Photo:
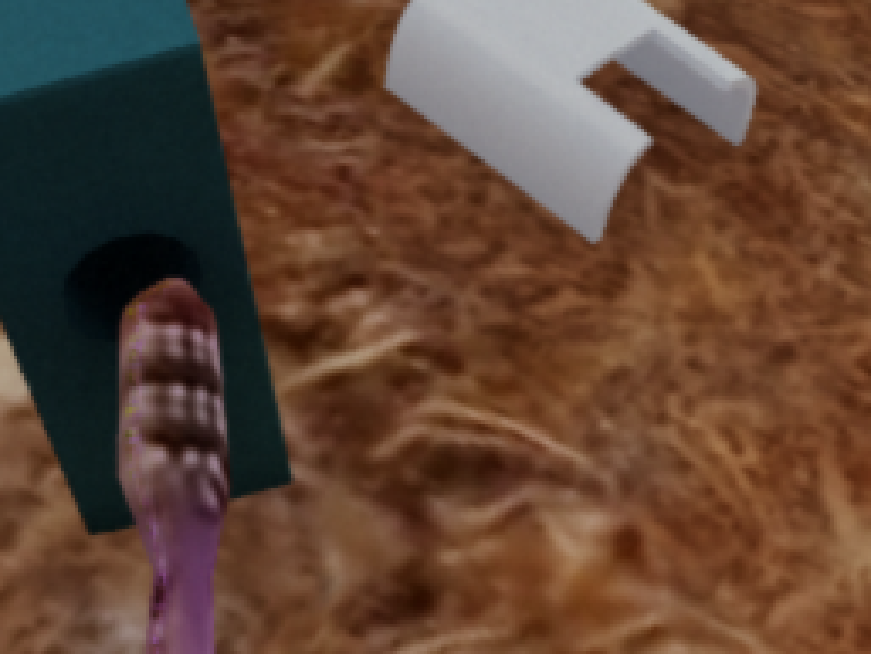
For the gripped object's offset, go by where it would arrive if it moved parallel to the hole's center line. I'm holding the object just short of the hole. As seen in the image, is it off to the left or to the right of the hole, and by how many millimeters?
To the right, 5 mm
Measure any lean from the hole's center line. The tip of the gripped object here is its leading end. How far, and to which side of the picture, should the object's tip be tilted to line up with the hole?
12.0° to the left
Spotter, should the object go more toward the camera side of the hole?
No
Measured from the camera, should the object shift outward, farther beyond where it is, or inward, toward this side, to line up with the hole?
Outward
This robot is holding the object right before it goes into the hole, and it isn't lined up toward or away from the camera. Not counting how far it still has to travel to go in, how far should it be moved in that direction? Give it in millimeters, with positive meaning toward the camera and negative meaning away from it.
-2 mm
